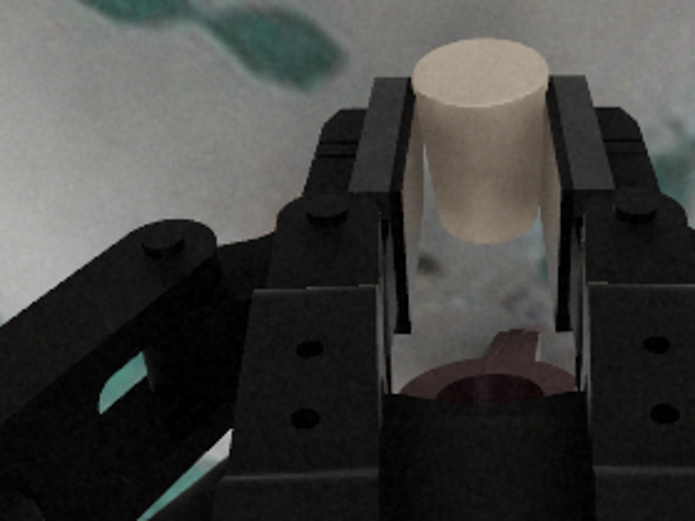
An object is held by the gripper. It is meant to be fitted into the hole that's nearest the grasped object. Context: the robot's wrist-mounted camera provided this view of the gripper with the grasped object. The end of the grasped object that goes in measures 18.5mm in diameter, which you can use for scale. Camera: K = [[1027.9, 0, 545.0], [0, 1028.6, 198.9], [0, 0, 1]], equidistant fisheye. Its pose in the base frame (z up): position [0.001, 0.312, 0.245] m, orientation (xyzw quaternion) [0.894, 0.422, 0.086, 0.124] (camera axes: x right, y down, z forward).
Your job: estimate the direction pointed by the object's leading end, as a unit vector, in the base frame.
[0.75, -0.56, -0.34]

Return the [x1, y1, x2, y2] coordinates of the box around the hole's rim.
[434, 373, 544, 426]

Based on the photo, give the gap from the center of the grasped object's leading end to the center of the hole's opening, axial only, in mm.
36

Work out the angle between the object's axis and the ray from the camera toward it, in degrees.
52

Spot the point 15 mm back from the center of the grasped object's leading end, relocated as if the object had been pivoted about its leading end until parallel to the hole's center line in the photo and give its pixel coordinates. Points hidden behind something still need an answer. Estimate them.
[483, 123]

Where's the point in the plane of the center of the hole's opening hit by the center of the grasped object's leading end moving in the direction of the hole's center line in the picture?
[501, 410]

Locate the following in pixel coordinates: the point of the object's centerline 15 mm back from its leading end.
[483, 136]

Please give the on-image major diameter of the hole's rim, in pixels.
110

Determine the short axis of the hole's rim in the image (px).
52

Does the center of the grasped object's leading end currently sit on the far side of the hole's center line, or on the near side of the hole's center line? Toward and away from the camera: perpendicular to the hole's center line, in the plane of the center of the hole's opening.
Near side

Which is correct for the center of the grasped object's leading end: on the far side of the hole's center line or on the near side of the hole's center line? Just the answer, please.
Near side

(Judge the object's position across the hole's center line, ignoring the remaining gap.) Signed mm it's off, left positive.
-2 mm

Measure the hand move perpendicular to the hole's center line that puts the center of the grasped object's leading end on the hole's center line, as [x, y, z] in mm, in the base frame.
[-1.2, -1.6, -4.5]

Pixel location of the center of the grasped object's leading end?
[488, 214]

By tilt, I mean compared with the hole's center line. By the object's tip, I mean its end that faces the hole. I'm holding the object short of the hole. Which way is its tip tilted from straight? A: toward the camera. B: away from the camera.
B

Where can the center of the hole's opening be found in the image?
[489, 398]

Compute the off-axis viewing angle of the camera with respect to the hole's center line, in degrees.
62
